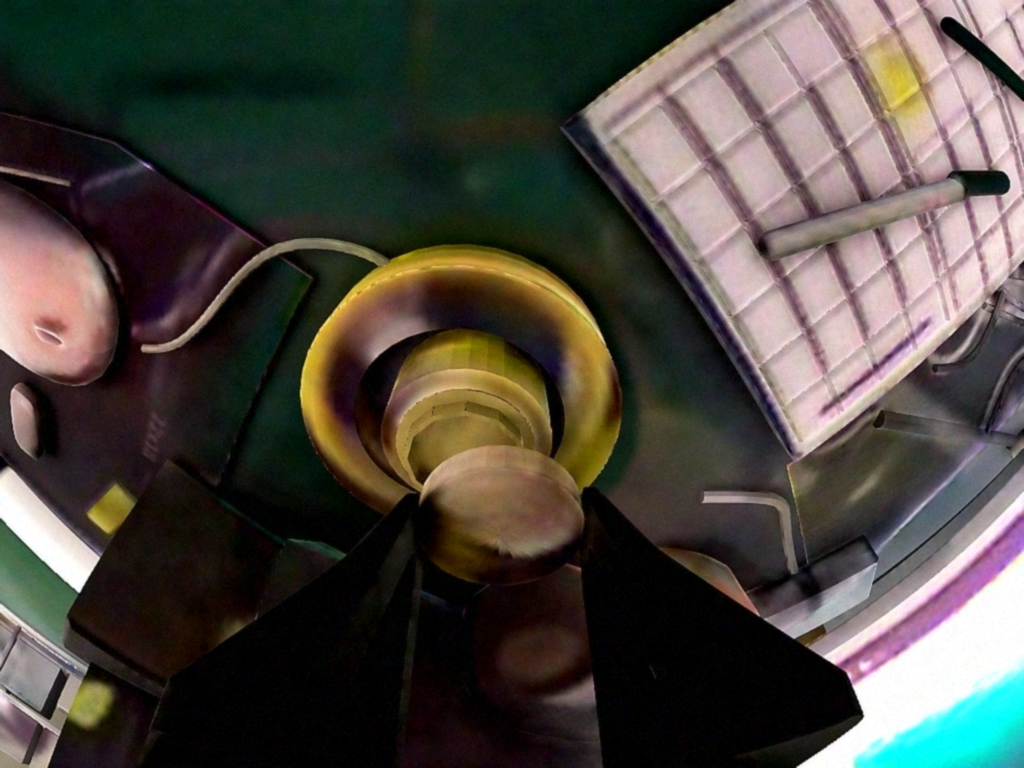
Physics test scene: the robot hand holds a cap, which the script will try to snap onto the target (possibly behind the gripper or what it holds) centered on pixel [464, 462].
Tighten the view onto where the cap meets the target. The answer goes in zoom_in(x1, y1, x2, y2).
zoom_in(370, 310, 740, 680)
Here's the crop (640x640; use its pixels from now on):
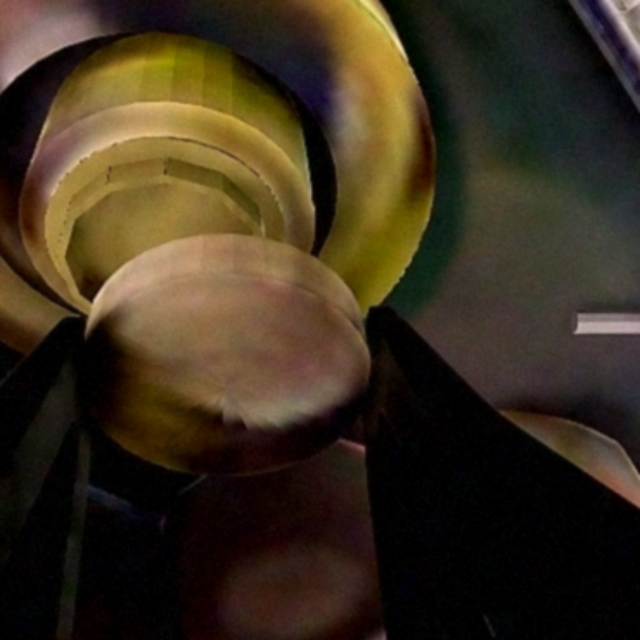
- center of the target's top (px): [163, 263]
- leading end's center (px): [225, 346]
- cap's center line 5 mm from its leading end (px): [225, 370]
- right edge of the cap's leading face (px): [363, 350]
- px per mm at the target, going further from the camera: 4.7
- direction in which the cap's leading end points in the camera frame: [-0.02, -0.47, 0.88]
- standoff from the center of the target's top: 17.5 mm
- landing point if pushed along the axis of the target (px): [225, 266]
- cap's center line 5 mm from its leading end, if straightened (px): [225, 371]

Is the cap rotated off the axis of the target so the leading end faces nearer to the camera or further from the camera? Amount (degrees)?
further, 3°

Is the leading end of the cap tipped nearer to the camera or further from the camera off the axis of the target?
further

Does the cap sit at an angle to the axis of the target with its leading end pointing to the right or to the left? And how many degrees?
0°

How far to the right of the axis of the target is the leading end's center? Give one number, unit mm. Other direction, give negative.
10.0

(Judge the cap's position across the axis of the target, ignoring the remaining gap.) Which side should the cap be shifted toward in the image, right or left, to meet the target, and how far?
Left, 10.0 mm
